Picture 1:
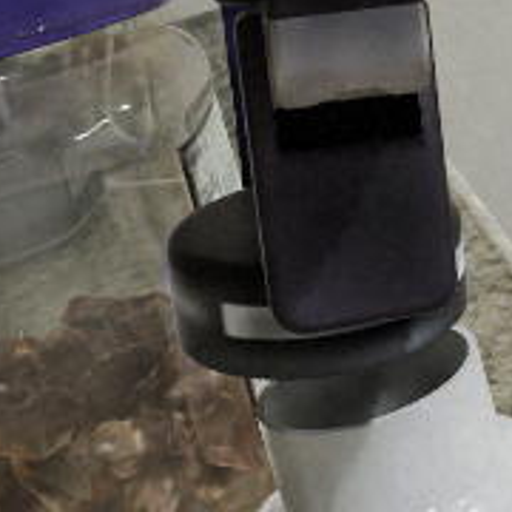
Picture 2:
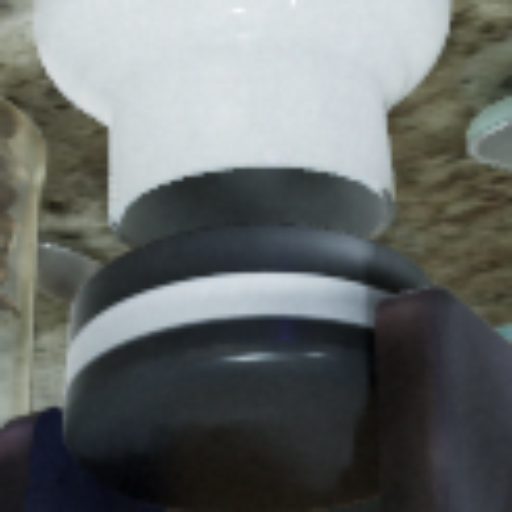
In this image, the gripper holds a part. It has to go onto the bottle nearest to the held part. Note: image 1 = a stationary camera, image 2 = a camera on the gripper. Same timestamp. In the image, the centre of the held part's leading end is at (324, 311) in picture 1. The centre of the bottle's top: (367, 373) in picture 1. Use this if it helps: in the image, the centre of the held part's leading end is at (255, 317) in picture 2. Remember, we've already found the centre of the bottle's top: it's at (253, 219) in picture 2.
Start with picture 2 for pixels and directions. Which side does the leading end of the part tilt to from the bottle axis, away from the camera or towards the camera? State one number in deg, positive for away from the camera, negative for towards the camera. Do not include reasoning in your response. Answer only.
10
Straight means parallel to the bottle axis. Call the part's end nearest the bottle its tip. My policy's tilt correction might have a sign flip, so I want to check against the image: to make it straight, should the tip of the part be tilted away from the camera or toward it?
The tip should be tilted toward the camera.
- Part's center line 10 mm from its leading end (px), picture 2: (259, 409)
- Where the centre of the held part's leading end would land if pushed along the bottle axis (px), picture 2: (250, 233)
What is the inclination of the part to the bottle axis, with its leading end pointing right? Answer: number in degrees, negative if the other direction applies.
1
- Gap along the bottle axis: 9.5 mm
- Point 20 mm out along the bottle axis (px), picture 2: (263, 410)
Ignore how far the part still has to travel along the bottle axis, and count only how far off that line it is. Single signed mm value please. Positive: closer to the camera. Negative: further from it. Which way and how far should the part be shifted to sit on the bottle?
4.1
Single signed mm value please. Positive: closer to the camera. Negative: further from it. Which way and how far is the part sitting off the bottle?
-4.1
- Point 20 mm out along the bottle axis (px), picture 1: (328, 237)
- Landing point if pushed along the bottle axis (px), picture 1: (341, 374)
